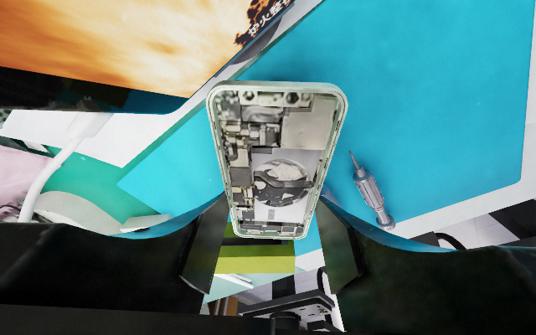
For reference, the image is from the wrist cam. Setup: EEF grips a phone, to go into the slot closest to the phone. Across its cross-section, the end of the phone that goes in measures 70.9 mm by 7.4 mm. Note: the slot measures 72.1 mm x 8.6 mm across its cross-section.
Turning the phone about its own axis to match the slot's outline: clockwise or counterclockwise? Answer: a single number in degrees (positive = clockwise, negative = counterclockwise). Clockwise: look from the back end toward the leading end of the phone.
-1
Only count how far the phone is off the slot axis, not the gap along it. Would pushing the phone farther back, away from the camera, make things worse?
No
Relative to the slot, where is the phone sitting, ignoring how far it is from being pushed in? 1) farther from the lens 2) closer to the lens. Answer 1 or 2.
2
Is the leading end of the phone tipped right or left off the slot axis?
Left
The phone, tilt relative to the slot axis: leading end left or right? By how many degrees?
4° left
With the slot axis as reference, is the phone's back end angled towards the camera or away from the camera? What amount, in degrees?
7° towards
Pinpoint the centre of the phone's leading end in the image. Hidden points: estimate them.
(269, 235)
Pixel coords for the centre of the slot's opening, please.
(247, 241)
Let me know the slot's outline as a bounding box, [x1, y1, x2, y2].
[213, 236, 281, 245]
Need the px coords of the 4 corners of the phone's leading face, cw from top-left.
(241, 230), (297, 233), (298, 240), (240, 237)
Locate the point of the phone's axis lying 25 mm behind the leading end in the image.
(270, 222)
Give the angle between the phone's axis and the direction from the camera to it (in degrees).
27
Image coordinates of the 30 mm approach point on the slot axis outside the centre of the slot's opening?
(243, 223)
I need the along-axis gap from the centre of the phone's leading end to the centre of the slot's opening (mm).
11.0
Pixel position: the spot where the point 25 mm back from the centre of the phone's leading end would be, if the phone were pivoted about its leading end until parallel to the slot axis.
(267, 219)
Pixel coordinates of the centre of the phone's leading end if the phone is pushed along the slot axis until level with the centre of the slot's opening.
(270, 241)
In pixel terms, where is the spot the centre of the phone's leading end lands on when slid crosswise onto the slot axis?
(246, 235)
